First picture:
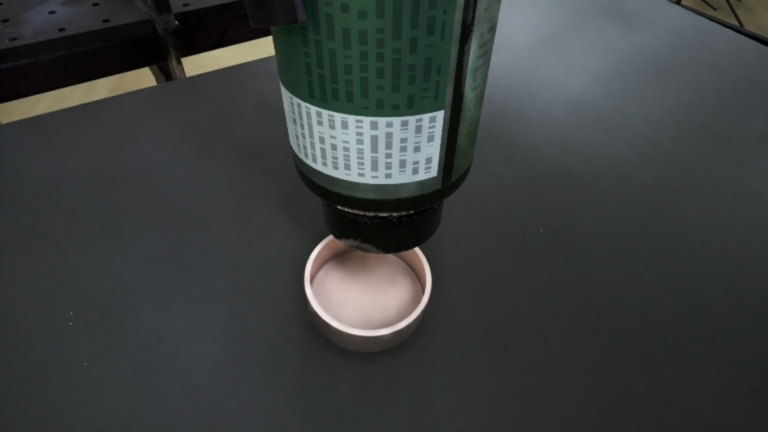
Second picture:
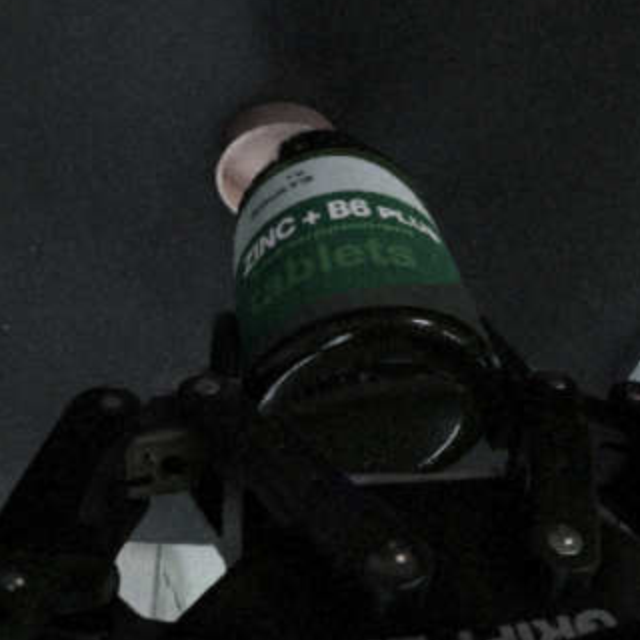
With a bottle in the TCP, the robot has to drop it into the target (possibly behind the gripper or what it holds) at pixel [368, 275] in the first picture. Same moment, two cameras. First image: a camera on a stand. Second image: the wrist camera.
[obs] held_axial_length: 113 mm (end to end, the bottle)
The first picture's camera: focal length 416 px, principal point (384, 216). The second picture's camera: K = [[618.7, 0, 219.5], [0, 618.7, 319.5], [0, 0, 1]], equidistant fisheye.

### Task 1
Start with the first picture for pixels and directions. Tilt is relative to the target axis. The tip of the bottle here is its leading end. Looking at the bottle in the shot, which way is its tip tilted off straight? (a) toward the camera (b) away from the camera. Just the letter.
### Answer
a
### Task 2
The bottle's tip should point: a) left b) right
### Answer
a
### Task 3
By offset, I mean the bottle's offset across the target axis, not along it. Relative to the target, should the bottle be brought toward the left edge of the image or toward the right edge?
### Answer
It should be brought toward the left edge.
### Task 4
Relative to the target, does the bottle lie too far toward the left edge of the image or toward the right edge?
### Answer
It lies too far toward the right edge.
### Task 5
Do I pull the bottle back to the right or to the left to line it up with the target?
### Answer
left
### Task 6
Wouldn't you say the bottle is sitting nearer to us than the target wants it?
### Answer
No
